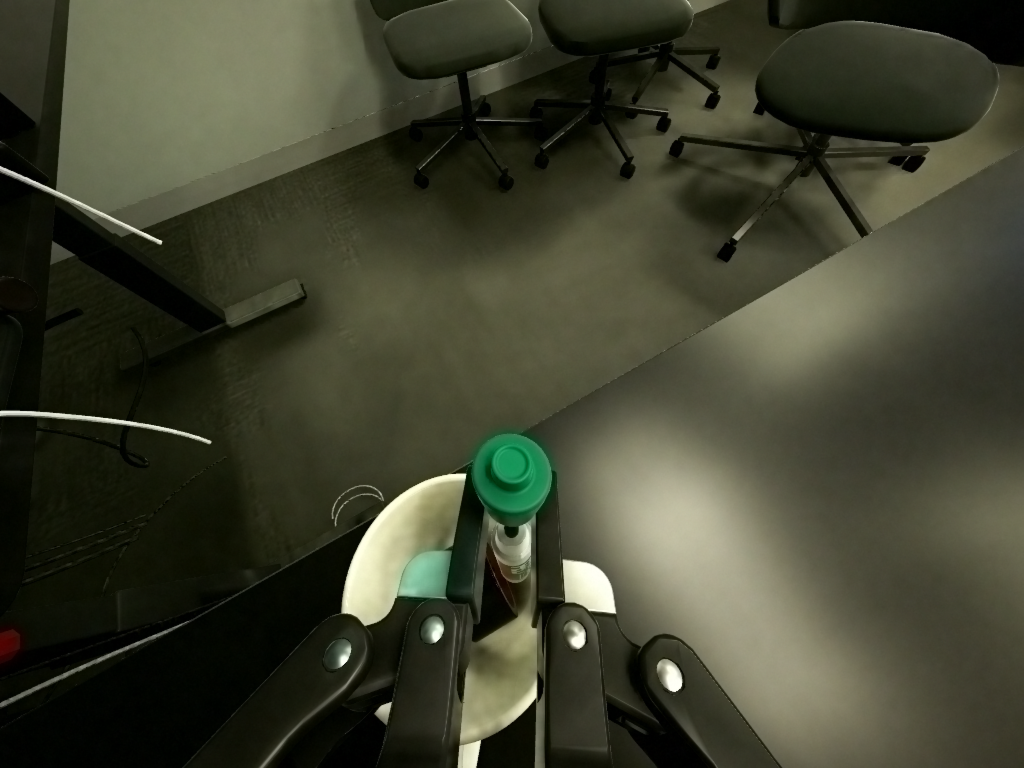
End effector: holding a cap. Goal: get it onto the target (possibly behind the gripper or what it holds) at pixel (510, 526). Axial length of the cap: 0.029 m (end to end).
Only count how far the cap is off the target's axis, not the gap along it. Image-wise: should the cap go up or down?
Down

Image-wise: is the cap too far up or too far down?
Too far up

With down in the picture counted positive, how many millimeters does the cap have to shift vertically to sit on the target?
6.3 mm

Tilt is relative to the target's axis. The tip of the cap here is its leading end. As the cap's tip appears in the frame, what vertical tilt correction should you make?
Tip tilted up

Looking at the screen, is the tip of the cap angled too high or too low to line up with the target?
Too low

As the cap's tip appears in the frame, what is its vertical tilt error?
Tip tilted down

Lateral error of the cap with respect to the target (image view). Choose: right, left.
Right

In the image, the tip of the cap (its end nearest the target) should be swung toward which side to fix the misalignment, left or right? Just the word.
right

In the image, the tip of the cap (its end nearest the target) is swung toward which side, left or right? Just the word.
left
